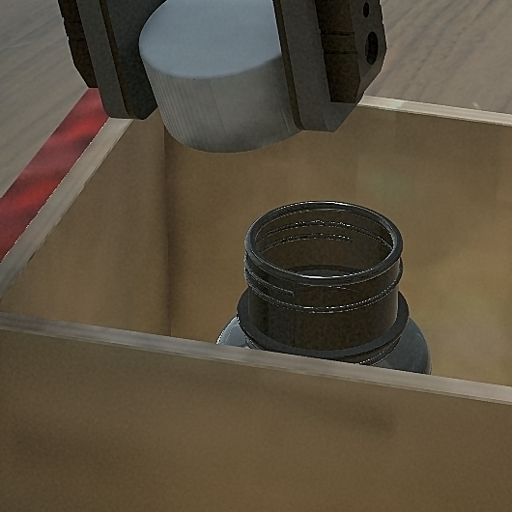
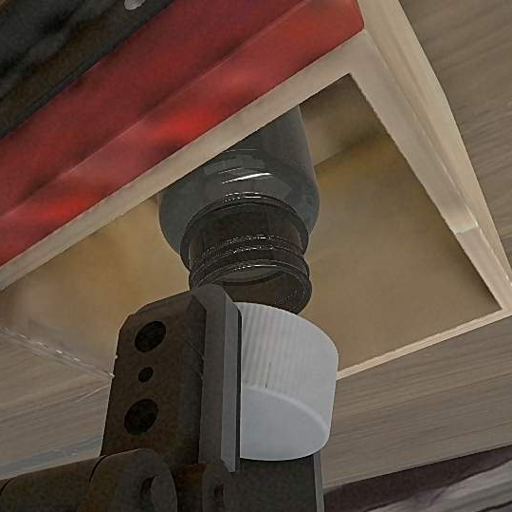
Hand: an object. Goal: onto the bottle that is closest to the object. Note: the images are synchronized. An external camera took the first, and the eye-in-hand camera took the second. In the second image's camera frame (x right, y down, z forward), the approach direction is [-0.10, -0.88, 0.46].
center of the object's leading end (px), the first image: (250, 96)
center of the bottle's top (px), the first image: (324, 237)
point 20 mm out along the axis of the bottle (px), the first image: (325, 151)
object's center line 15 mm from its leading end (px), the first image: (232, 36)
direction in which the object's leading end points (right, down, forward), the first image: [0.16, 0.72, 0.67]
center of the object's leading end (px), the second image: (254, 350)
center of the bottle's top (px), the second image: (252, 301)
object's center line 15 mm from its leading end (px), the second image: (243, 411)
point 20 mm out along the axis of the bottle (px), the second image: (261, 368)
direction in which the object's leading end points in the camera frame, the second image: [0.18, -0.86, 0.48]
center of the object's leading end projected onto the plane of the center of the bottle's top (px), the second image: (241, 257)
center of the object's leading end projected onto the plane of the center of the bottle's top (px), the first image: (251, 205)
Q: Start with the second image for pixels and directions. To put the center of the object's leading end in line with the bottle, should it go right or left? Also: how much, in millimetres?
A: right, 1.0 mm
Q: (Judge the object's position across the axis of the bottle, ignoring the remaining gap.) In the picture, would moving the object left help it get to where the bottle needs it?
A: No
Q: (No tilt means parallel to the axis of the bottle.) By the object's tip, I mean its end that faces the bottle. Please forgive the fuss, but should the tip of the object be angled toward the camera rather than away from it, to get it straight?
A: Yes
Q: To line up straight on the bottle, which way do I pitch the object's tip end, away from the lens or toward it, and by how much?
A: Toward the lens, 4°
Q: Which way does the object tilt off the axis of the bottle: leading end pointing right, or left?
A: right
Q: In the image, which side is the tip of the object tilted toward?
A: Right
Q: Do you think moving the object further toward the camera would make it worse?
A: Yes
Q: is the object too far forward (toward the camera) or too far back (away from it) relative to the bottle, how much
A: too far forward, 20.0 mm
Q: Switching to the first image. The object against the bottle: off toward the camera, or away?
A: away
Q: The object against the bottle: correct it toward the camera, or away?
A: toward the camera
